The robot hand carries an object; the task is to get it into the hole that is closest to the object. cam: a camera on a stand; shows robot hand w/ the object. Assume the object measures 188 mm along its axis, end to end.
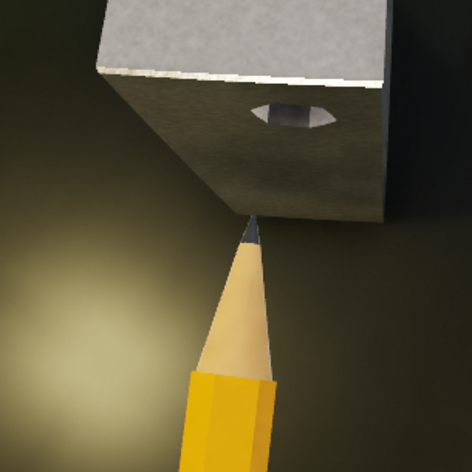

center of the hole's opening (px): [293, 115]
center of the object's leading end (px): [253, 215]
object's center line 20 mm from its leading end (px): [229, 417]
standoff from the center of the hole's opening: 13.6 mm
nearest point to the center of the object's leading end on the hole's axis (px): [284, 232]
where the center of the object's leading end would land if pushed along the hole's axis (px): [266, 85]
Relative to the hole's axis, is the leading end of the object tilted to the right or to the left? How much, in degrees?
right, 2°
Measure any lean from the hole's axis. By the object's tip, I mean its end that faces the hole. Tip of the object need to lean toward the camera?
Yes
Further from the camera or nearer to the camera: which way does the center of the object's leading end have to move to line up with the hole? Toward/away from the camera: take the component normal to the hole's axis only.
further
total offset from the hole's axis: 10.9 mm
